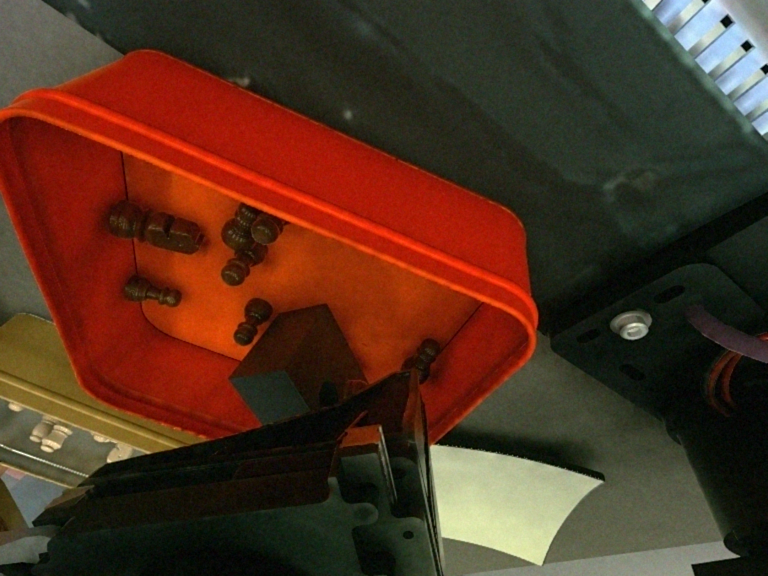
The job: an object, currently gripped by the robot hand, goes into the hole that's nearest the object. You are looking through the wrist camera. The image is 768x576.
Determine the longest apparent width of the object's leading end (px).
35 px
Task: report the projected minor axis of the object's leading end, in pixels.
13 px
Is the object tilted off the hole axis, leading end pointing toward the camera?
yes
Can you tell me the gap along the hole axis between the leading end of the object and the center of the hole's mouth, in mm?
12 mm
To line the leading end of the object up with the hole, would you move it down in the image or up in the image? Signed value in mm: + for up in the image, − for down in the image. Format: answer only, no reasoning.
1
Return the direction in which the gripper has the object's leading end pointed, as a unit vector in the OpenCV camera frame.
[-0.95, 0.12, 0.29]
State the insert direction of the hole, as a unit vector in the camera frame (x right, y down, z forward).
[-0.91, 0.20, 0.37]
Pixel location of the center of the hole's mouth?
(329, 398)
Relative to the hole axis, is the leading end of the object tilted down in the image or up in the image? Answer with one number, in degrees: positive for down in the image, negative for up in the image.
-3
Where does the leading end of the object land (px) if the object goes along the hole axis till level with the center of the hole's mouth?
(328, 399)
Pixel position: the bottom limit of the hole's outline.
(330, 417)
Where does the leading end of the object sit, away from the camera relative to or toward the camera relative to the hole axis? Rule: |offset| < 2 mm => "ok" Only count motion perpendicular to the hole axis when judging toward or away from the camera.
ok
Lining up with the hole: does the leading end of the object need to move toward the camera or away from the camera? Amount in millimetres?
0 mm
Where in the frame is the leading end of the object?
(349, 397)
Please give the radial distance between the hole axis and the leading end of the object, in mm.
1 mm
